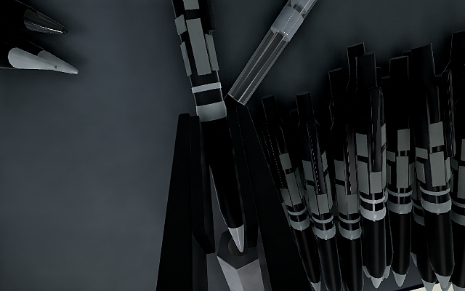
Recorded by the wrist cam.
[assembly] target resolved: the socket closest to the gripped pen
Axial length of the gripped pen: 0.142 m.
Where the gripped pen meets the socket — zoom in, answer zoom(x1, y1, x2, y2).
zoom(170, 171, 290, 291)
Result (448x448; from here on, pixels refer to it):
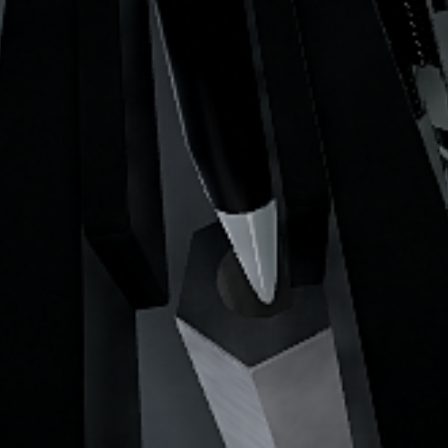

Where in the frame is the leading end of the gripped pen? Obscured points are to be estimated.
(267, 299)

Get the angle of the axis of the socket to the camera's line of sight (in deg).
32.7

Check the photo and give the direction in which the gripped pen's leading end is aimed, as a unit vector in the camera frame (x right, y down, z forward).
[0.19, 0.95, 0.23]

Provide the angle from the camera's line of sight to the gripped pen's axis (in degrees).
51.4

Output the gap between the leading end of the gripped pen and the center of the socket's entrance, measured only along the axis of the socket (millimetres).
2

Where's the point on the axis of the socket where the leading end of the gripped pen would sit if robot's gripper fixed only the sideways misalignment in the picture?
(258, 266)

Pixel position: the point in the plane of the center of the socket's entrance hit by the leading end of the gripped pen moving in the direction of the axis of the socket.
(270, 307)

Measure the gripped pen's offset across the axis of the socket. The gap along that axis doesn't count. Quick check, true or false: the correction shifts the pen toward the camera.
False

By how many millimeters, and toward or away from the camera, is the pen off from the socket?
5 mm toward the camera.

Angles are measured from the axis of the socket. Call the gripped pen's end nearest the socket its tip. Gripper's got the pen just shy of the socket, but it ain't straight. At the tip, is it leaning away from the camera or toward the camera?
Toward

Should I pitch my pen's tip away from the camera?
Yes.

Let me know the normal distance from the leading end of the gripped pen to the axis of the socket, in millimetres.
5
